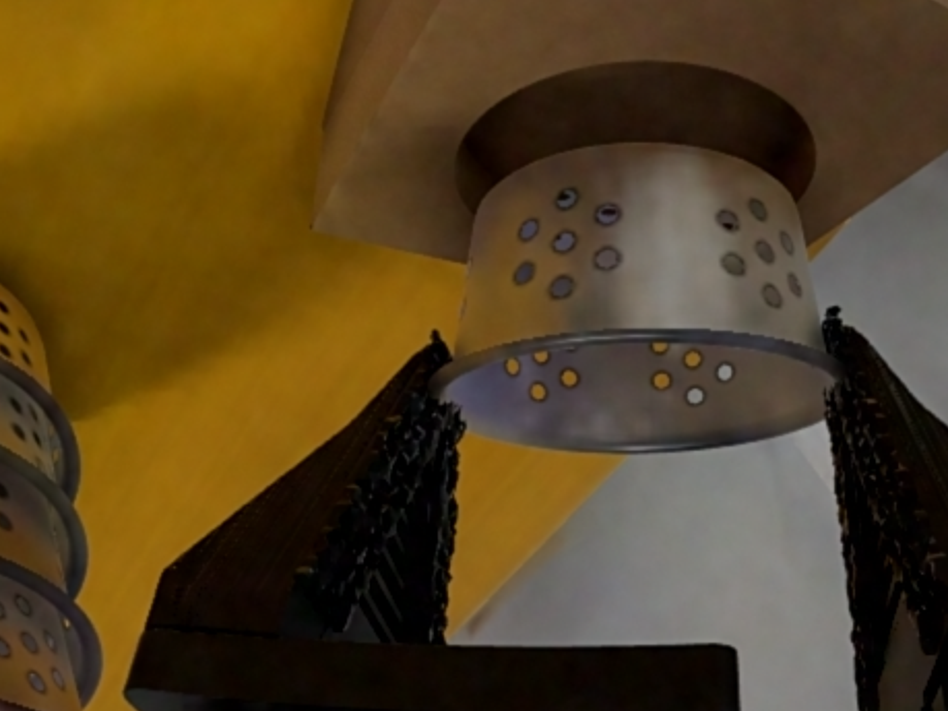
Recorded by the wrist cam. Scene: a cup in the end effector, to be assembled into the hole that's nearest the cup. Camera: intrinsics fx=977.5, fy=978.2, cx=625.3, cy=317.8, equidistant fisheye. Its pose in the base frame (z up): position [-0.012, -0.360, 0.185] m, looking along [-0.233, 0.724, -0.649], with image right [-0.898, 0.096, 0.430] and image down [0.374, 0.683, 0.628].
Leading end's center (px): x=636, y=219
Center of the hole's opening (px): x=636, y=177
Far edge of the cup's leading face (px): x=640, y=280
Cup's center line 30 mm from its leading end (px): x=639, y=374
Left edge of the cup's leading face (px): x=479, y=224
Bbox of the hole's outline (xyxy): [454, 60, 815, 263]
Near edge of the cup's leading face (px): x=631, y=137
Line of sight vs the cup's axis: 64°
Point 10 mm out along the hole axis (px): x=638, y=224
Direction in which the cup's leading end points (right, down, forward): [-0.02, -0.94, 0.35]
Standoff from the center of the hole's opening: 0.0051 m
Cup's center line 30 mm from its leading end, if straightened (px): x=644, y=369
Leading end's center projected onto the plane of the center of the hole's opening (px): x=635, y=196
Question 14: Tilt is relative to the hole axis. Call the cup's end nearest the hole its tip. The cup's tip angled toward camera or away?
toward
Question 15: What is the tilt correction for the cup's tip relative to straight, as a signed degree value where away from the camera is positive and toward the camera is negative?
+5°
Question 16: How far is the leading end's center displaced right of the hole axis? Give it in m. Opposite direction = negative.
-0.0004
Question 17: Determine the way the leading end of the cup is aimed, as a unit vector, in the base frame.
[-0.42, -0.39, -0.82]
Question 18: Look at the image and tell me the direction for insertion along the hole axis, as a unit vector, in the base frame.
[-0.40, -0.32, -0.86]
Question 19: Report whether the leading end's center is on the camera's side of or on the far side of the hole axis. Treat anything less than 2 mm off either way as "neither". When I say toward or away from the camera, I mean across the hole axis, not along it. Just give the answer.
Far side
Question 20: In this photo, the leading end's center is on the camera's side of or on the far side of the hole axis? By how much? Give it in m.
Far side, 0.0063 m
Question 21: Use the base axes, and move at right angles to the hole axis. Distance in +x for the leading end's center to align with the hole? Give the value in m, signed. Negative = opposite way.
0.0002
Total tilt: 5°
